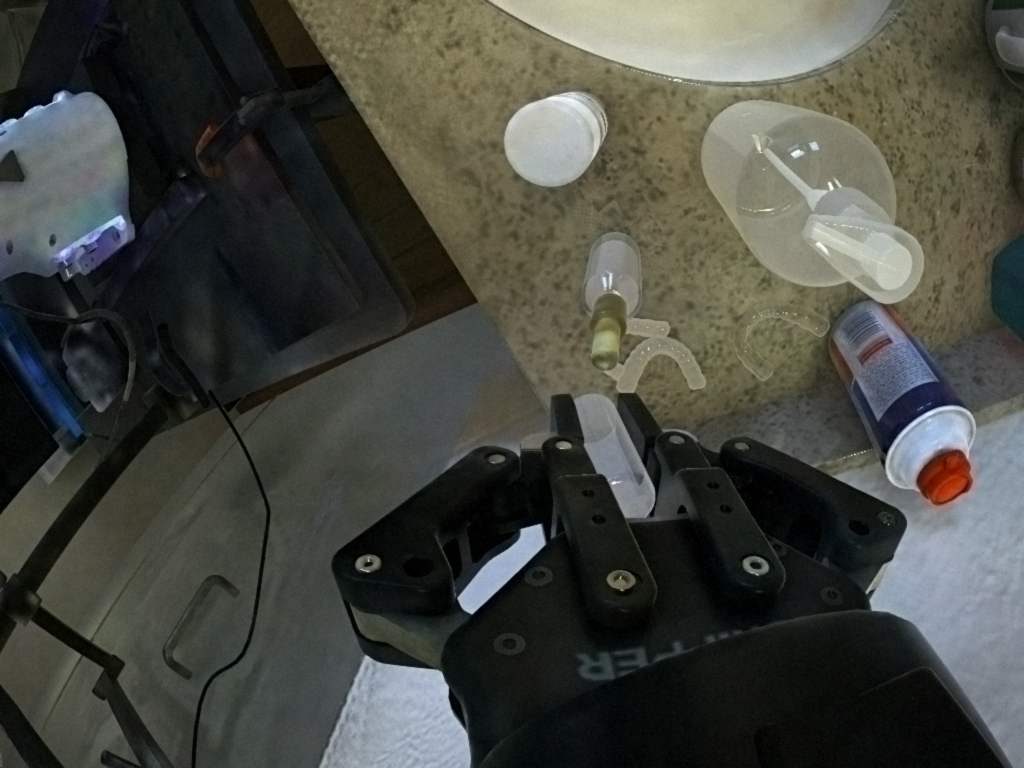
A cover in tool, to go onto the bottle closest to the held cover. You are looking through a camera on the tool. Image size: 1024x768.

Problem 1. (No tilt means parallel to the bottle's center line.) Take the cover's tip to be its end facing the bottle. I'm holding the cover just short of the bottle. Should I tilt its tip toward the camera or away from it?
Toward the camera.

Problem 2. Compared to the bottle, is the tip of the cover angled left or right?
Left.

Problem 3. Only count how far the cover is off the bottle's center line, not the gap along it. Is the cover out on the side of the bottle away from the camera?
Yes

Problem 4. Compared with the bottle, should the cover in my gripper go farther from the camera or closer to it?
It should go closer to the camera.

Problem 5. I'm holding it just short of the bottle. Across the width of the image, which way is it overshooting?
To the left.
